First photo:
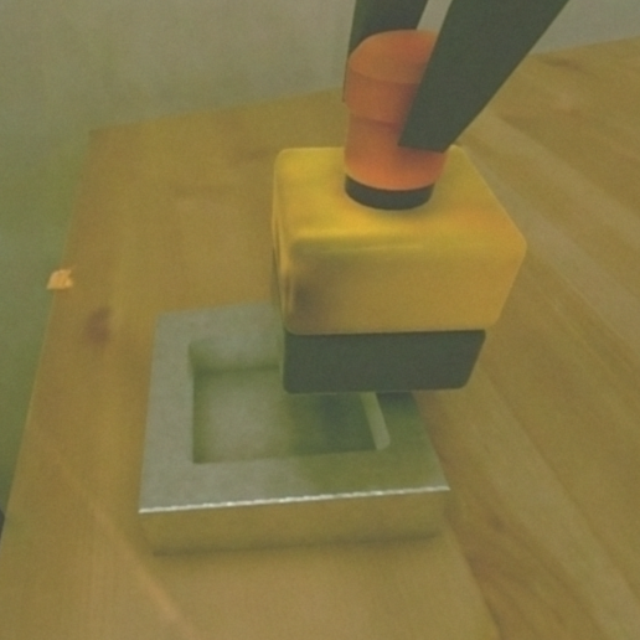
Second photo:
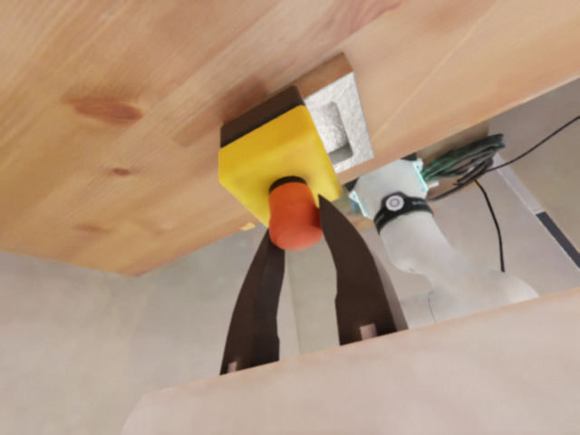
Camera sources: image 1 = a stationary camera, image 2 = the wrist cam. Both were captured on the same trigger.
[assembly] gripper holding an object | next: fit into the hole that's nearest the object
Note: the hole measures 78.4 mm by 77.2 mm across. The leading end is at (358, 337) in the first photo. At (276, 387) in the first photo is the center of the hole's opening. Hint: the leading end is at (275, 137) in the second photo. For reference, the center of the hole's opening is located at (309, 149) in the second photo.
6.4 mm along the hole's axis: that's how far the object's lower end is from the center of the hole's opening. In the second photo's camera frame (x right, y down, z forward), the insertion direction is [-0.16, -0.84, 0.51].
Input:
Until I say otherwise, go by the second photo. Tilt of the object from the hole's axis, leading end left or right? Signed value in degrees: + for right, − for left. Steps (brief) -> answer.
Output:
Leading end at (275, 137)
50 mm back along its center line: (283, 176)
If it were straight, that would be at (283, 179)
The difference has a component of 0.7 px right
At about 1.26 px/mm, that's 0.7 / 1.26 = 0.6 mm
Its back end leans asin(0.6 / 50) = 1° that way, so its leading end points left
=> -1
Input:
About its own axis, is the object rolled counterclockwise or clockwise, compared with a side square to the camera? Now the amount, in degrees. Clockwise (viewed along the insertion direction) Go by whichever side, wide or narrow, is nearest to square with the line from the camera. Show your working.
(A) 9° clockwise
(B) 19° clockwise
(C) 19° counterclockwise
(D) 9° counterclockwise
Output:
Across its leading end, its midline runs from (242, 154) to (311, 118)
Square to the camera, that would run from (237, 144) to (314, 129)
So it's rolled about 19° counterclockwise
=> C
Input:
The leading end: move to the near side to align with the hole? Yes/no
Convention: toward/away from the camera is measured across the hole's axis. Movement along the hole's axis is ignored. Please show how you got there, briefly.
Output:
The second photo: leading end at (275, 137), hole at (309, 149)
The first photo: leading end at (358, 337), hole at (276, 387)
Let g be the gap along the axis, d the offset away from the second photo's camera, and s the offset to the right in the second photo
s ≈ -28.4 mm
In the second photo it looks -19.1 mm out along the axis: 0.7 g + 0.71 d + 0.06 s = -19.1
In the first photo it looks 35.7 mm across the axis (right is positive): -0.98 d - 0.19 s = 35.7
Solving: g = 6.5 mm, d = -30.9 mm
=> no
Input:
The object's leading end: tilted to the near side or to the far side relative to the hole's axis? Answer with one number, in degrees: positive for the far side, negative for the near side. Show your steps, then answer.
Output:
Leading end at (275, 137)
50 mm back along its center line: (283, 176)
If it were straight, that would be at (283, 179)
The difference has a component of 2.7 px to the near side
At about 0.84 px/mm, that's 2.7 / 0.84 = 3.2 mm
Its back end leans asin(3.2 / 50) = 4° that way, so its leading end points to the far side
=> 4
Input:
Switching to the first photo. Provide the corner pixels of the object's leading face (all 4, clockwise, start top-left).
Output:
(271, 294), (421, 286), (467, 391), (284, 398)
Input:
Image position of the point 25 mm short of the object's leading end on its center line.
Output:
(367, 288)
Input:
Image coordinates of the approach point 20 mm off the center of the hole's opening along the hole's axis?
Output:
(275, 349)
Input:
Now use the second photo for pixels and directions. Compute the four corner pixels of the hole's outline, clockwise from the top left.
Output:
(256, 141), (334, 99), (354, 155), (291, 183)
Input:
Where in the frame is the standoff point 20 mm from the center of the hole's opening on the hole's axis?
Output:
(313, 163)
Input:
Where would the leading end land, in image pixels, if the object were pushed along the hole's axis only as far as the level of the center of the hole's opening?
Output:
(274, 132)
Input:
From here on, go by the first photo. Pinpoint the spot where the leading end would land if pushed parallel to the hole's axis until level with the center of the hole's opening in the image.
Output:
(357, 349)
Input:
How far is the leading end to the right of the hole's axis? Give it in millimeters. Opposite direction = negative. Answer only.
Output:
33.4
